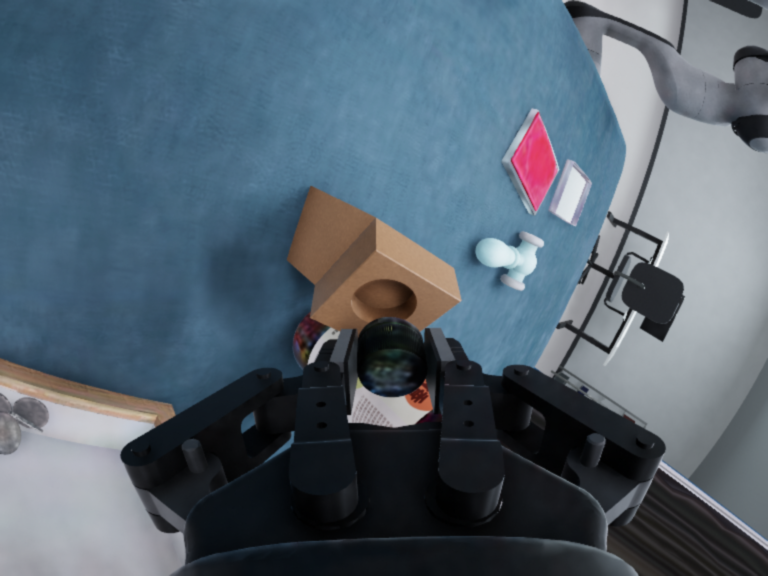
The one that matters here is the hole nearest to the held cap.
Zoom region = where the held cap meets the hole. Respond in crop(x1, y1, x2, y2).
crop(280, 220, 470, 410)
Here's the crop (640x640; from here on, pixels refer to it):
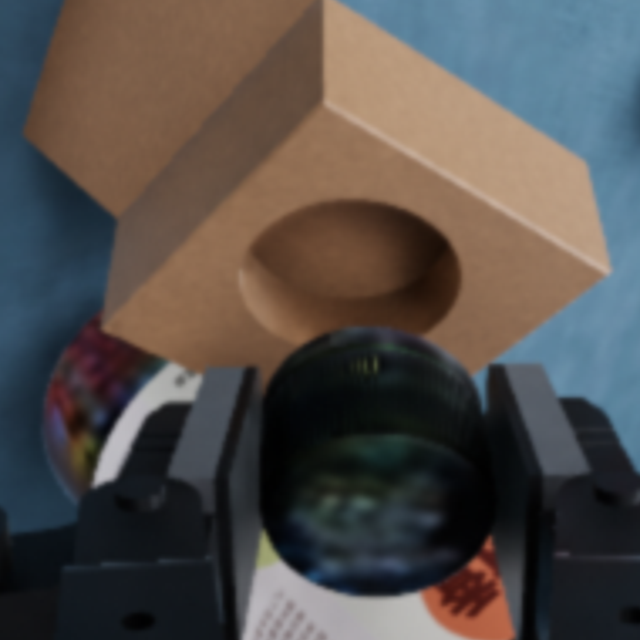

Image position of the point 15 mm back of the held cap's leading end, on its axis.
(376, 492)

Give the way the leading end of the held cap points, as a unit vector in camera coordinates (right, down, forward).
[-0.03, -0.55, 0.83]

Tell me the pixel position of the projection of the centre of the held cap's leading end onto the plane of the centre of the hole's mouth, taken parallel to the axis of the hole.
(366, 265)

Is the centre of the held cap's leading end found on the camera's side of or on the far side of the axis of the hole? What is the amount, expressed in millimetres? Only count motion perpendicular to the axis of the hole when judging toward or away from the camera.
3.5 mm to the camera's side

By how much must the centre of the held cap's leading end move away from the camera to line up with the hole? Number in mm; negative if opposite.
3.5

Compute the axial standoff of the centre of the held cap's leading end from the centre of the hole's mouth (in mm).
26.9

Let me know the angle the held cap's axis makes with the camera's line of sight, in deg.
42

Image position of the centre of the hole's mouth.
(351, 282)

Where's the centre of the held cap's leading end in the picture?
(372, 412)

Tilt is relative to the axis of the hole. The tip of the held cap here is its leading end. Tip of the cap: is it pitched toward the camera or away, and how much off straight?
Away, 12°

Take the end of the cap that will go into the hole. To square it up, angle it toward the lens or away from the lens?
Toward the lens
